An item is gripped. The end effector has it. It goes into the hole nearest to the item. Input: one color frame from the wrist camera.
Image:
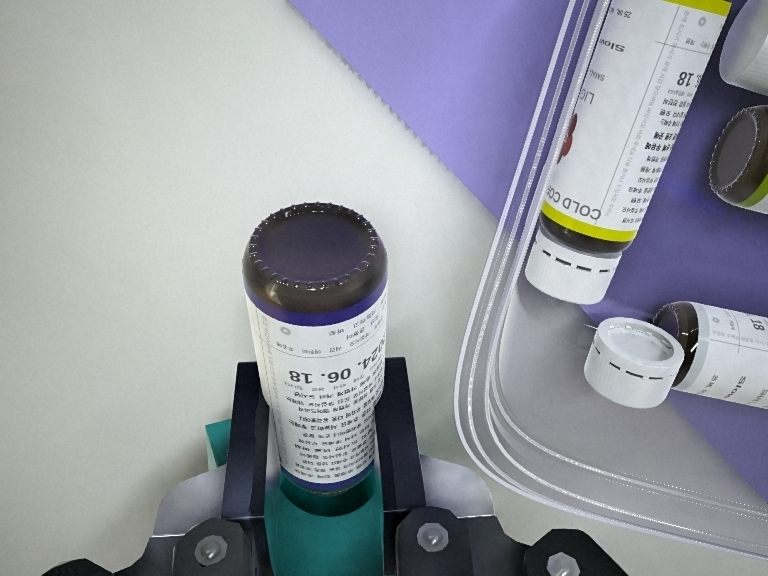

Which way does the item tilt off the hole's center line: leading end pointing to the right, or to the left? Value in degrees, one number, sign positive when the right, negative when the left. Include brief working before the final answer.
Leading end at x=328, y=464
50 mm back along its center line: x=319, y=323
If it were straight, that would be at x=351, y=326
The difference has a component of 32.2 px to the left
At about 5.51 px/mm, that's 32.2 / 5.51 = 5.8 mm
Its tail end leans asin(5.8 / 50) = 7° that way, so its leading end points to the right
So: +7
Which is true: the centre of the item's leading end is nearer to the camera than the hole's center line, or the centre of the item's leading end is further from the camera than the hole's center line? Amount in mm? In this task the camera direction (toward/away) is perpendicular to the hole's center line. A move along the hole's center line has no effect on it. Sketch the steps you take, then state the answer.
Leading end at x=328, y=464, hole at x=328, y=466
Gap along the axis ≈ 5.3 mm
Pushed straight in, it lands at x=326, y=476
Its miss has a component of 10.0 px nearer to the camera
Scale that way ≈ 3.77 px/mm
Offset = 10.0 / 3.77 = 2.7 mm
So: 2.7 mm nearer
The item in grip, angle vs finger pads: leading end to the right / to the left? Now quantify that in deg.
0°
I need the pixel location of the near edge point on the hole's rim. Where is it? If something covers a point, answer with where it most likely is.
x=320, y=516
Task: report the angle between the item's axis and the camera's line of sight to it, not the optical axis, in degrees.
30
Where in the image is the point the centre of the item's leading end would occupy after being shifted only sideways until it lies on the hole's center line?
x=330, y=455
